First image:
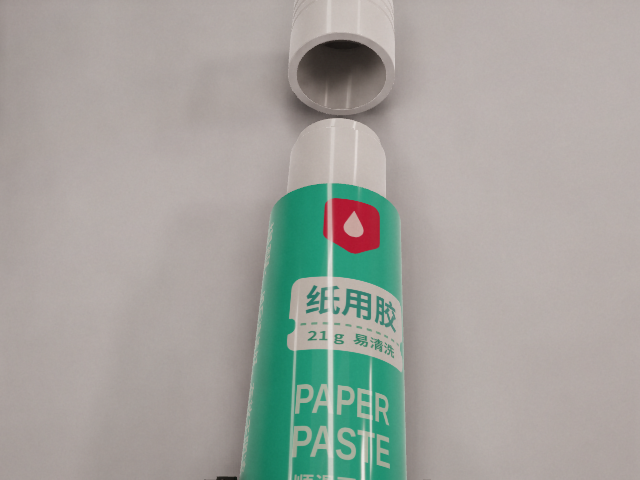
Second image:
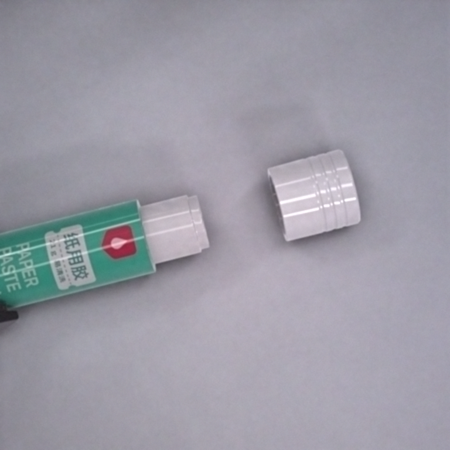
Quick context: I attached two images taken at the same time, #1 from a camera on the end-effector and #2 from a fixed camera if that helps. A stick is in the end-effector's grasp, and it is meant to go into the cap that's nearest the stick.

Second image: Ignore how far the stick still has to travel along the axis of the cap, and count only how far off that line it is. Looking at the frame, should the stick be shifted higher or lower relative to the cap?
Lower
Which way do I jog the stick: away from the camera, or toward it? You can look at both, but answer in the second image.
away
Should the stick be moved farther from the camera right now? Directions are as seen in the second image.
Yes
